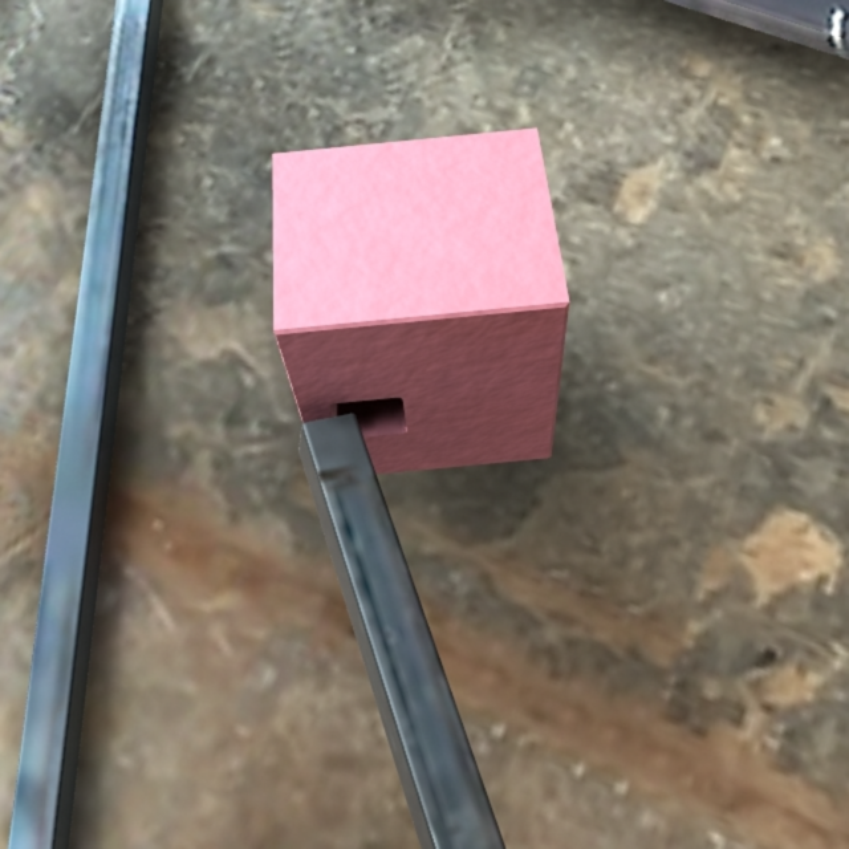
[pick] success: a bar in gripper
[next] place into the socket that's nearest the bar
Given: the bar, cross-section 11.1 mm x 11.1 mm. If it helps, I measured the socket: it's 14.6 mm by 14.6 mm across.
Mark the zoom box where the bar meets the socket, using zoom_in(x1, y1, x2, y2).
zoom_in(160, 290, 450, 580)
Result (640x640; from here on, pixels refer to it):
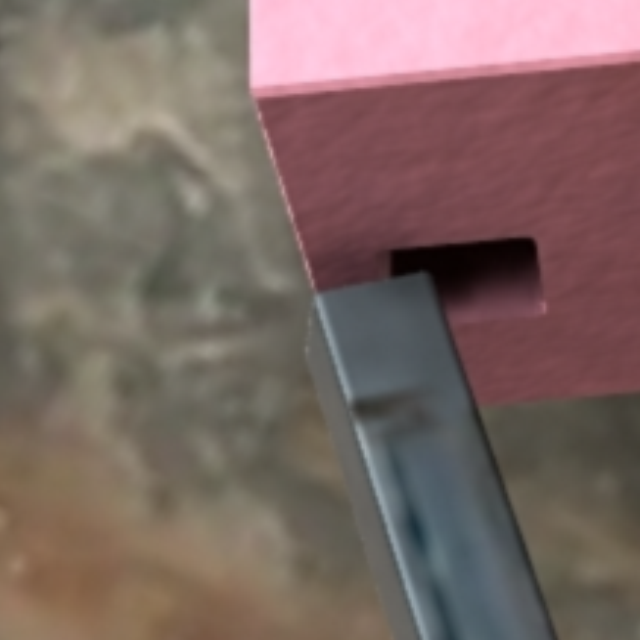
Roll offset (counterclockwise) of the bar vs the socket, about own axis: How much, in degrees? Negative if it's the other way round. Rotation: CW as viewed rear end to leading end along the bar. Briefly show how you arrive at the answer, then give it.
Across its leading end, its midline runs from [306, 323] to [425, 300]
Matched to the socket, that would run from [307, 330] to [424, 293]
So it's rolled about 13° clockwise
So: -13
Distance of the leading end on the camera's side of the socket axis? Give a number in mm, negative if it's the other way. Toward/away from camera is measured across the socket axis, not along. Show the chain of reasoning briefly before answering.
Leading end at [366, 311], socket at [462, 284]
Gap along the axis ≈ 4.1 mm
Pushed straight in, it lands at [365, 272]
Its miss has a component of 16.2 px towards the camera
Scale that way ≈ 5.55 px/mm
Offset = 16.2 / 5.55 = 2.9 mm
So: 2.9
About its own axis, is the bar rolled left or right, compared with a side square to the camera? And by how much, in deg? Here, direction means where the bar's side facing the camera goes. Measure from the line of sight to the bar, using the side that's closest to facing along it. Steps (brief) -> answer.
Across its leading end, its midline runs from [306, 323] to [425, 300]
Square to the camera, that would run from [307, 330] to [424, 292]
So it's rolled about 14° right
So: 14° right
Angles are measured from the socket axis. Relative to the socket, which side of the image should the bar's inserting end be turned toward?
Right
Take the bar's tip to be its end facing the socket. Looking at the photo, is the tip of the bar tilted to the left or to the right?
To the left.
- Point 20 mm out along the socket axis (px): [474, 479]
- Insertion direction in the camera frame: [-0.08, -0.86, 0.50]
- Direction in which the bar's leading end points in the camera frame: [-0.32, -0.82, 0.47]
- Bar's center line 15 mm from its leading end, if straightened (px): [371, 461]
